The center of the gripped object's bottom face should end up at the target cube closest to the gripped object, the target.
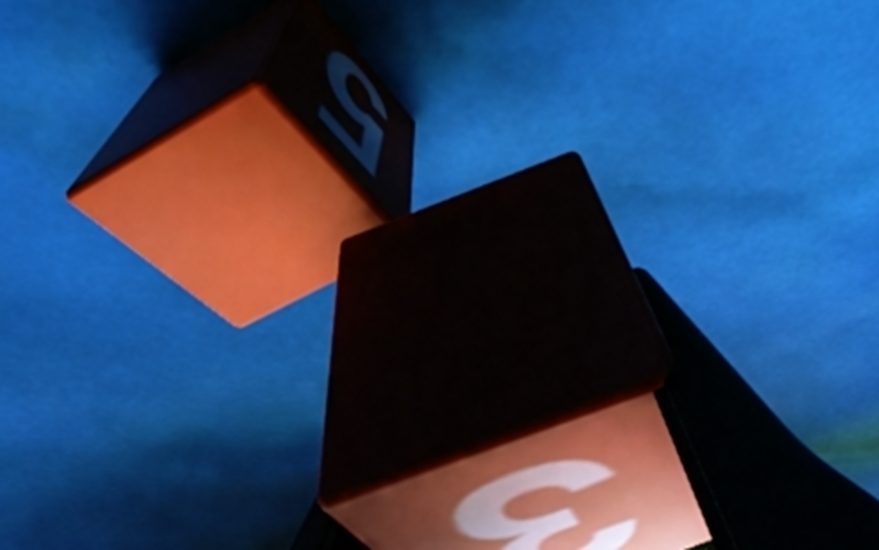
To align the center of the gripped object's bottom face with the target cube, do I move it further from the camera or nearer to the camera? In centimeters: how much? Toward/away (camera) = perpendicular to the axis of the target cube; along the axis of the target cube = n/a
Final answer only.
0.07 cm nearer
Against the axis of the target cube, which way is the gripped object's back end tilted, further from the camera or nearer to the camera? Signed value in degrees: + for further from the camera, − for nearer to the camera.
-1
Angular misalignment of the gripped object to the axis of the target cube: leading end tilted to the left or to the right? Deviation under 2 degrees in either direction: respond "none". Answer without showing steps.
Left
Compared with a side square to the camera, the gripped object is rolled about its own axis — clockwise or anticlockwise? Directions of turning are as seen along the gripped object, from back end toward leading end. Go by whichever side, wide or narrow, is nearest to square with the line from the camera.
Anticlockwise
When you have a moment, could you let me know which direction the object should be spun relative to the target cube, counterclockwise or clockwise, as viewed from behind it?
Counterclockwise
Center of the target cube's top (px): (245, 223)
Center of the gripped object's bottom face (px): (498, 273)
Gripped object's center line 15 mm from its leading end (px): (520, 375)
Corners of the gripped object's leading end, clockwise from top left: (336, 237), (576, 144), (633, 302), (437, 375)
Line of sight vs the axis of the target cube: 45 degrees
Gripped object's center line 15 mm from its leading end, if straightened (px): (510, 377)
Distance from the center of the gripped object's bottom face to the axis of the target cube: 3.20 cm
